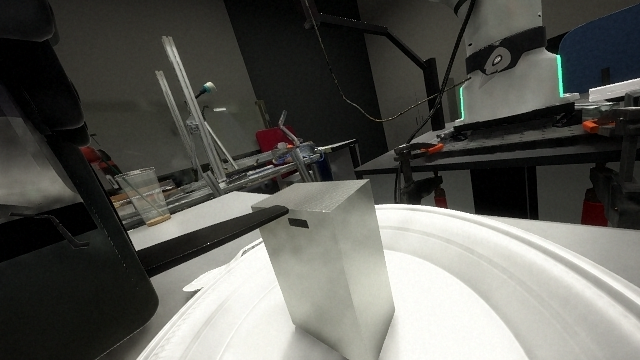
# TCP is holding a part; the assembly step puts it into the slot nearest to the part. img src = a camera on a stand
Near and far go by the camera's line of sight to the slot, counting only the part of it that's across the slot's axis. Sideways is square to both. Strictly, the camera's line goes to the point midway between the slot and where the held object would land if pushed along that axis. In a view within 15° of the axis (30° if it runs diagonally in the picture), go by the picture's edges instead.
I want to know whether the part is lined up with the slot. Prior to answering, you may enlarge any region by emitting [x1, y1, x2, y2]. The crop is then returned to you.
[210, 140, 350, 280]
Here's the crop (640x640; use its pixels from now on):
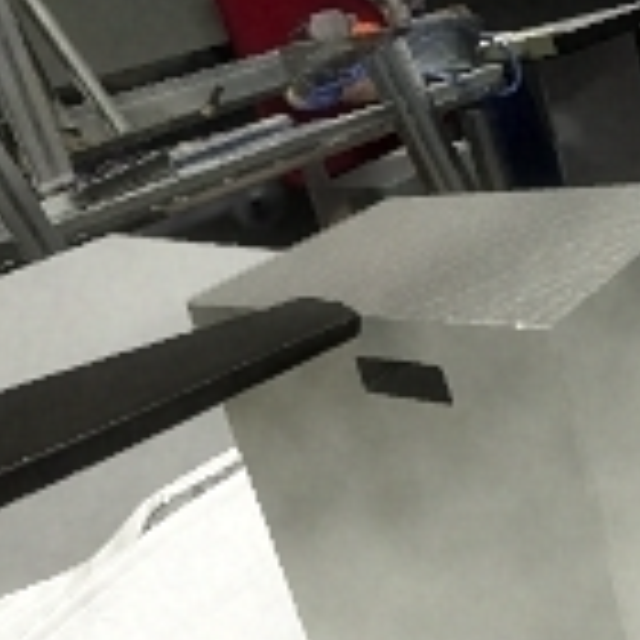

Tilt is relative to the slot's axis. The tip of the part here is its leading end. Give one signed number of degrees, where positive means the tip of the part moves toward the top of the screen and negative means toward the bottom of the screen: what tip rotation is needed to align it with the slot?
8

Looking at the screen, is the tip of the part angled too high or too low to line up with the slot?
Too low

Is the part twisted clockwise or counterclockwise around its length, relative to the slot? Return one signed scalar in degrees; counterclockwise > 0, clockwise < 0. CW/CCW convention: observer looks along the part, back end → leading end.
-10

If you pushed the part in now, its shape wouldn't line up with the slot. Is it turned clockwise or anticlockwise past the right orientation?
It's turned clockwise past it.

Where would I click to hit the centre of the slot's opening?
(401, 379)

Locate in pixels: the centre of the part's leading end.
(341, 310)

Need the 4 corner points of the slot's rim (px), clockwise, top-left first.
(353, 354), (441, 364), (453, 405), (365, 391)

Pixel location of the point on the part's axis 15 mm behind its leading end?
(192, 370)

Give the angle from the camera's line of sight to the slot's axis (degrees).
55

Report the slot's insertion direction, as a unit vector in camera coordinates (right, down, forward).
[0.59, -0.33, 0.74]

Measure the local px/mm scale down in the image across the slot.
10.9

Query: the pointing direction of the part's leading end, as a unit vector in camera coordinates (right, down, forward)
[0.62, -0.19, 0.76]

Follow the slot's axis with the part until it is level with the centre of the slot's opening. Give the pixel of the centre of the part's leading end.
(360, 299)

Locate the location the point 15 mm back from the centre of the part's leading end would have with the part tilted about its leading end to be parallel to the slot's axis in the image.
(200, 396)
